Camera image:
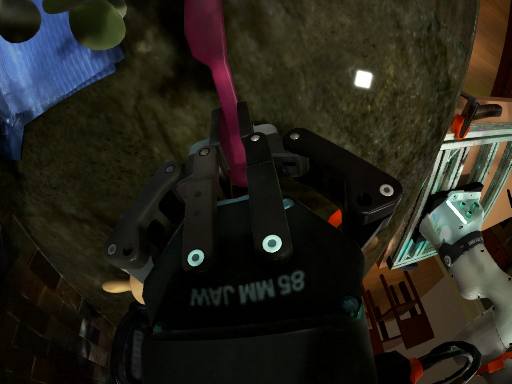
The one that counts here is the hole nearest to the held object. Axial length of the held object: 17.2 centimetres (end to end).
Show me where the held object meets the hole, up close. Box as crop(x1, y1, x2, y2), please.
crop(190, 90, 310, 210)
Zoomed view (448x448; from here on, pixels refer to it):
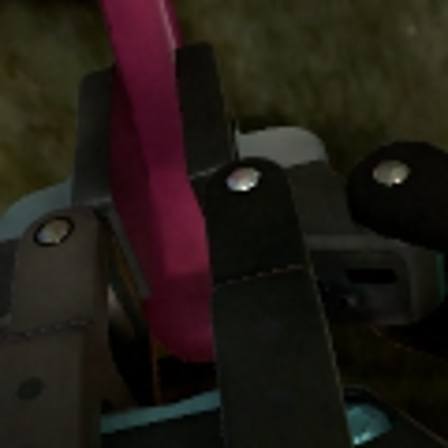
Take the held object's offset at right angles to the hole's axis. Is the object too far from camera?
No
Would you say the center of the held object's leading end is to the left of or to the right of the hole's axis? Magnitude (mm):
right, 10 mm
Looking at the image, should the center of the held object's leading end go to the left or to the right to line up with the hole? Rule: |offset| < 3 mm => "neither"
left
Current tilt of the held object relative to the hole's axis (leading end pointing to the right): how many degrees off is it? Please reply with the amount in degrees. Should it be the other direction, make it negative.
1
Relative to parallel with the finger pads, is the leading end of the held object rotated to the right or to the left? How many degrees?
left, 4°
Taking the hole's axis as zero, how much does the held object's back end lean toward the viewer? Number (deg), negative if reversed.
1
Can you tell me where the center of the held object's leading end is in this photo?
(212, 360)
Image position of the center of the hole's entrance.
(169, 371)
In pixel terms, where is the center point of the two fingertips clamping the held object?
(161, 104)
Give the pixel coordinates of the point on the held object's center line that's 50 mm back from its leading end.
(161, 149)
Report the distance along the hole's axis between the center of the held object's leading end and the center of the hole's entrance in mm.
4 mm
